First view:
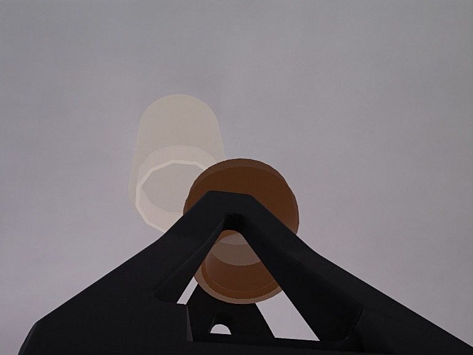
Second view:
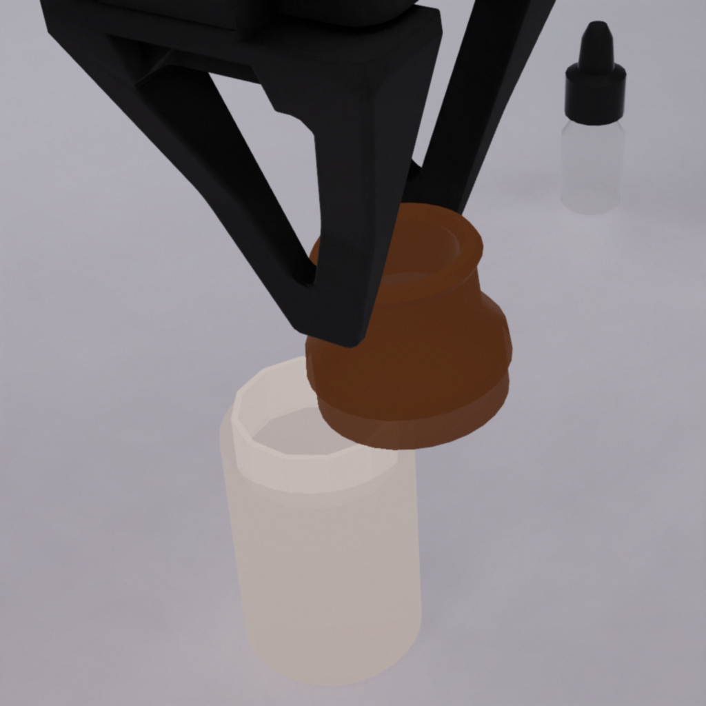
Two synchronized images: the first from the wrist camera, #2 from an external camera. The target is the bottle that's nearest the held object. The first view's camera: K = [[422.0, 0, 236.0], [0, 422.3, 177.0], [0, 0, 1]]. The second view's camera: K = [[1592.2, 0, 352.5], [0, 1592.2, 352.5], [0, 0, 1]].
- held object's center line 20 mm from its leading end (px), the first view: [242, 238]
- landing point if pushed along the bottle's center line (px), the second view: [414, 424]
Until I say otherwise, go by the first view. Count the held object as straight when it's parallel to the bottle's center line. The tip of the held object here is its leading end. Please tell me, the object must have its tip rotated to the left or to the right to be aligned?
To the left.
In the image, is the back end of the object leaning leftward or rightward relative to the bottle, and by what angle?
Leftward, 5°
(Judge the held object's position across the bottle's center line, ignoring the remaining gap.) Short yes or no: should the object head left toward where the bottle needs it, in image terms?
Yes
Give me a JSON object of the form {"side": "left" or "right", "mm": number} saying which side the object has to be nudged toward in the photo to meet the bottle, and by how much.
{"side": "left", "mm": 21.8}
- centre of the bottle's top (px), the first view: [180, 199]
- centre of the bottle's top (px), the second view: [314, 405]
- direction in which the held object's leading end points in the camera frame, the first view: [-0.05, -0.51, 0.86]
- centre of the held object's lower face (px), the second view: [413, 388]
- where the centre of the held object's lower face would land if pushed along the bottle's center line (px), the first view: [236, 190]
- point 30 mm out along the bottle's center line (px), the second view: [303, 287]
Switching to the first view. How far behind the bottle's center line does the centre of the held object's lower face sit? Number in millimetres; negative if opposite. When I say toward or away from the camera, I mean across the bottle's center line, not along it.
-0.6
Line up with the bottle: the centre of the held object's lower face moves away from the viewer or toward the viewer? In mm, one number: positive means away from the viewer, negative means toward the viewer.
+0.6
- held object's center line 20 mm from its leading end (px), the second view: [402, 306]
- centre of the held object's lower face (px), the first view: [239, 204]
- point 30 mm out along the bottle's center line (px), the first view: [182, 249]
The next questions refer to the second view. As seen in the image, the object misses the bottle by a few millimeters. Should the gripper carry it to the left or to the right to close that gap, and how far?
To the left, 20.3 mm
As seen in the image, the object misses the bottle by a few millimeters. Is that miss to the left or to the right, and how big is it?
To the right, 20.3 mm
